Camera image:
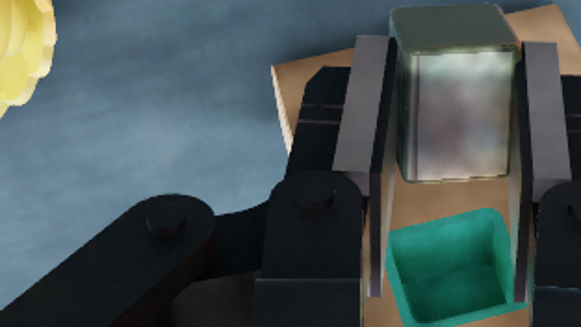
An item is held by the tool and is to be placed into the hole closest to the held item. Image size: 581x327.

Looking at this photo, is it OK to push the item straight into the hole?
No. Swing the item's back end 4 deg left and 20 deg to the near side, pivoting on its leading end. Turn it 5 deg counterclockwise, as seen from its back end. Then slide it straight in.
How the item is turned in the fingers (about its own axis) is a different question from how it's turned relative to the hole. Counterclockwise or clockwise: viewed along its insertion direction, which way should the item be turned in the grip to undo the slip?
It should be turned clockwise in the grip.
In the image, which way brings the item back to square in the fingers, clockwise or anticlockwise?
clockwise
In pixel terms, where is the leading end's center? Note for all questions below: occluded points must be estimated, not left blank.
(449, 156)
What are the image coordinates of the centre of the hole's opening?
(454, 268)
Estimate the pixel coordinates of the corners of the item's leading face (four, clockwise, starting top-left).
(386, 134), (492, 127), (517, 180), (403, 187)
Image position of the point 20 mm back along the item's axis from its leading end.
(453, 41)
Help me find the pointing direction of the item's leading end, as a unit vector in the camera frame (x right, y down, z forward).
[-0.02, 0.93, 0.36]
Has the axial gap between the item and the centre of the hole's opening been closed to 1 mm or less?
No
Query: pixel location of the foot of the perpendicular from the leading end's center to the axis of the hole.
(448, 158)
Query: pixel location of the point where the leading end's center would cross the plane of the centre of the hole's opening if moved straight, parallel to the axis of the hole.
(455, 266)
